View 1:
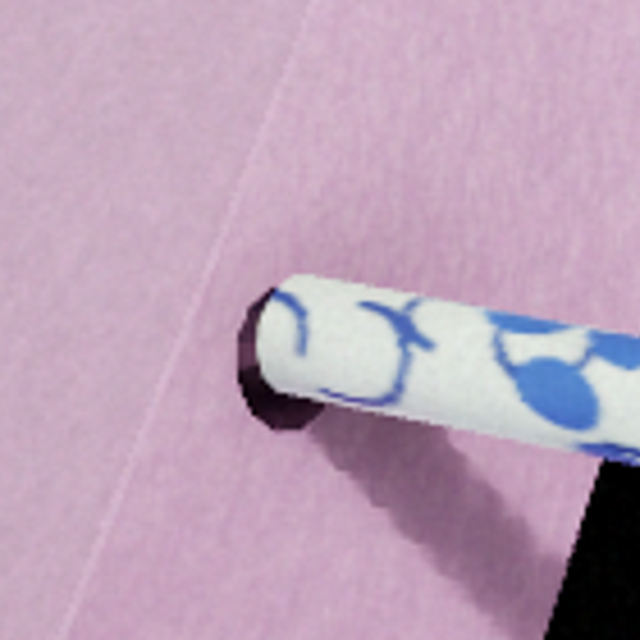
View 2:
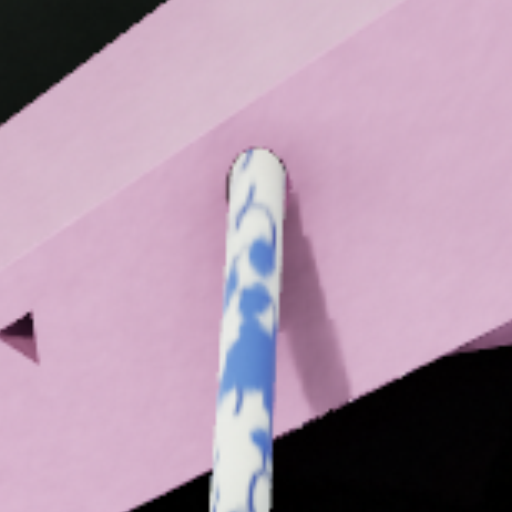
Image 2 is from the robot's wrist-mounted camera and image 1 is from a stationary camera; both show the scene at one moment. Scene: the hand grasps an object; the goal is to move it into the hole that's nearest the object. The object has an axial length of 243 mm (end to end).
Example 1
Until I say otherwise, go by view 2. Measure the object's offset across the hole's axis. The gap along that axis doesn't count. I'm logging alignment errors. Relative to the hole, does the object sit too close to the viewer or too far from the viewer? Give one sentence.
It sits too close to the viewer.
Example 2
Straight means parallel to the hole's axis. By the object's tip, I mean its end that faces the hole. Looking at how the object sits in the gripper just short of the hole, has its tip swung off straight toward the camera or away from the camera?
Its tip has swung 12.6° toward the camera.
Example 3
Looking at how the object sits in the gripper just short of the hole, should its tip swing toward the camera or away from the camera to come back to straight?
Its tip should swing 12.6° away from the camera.
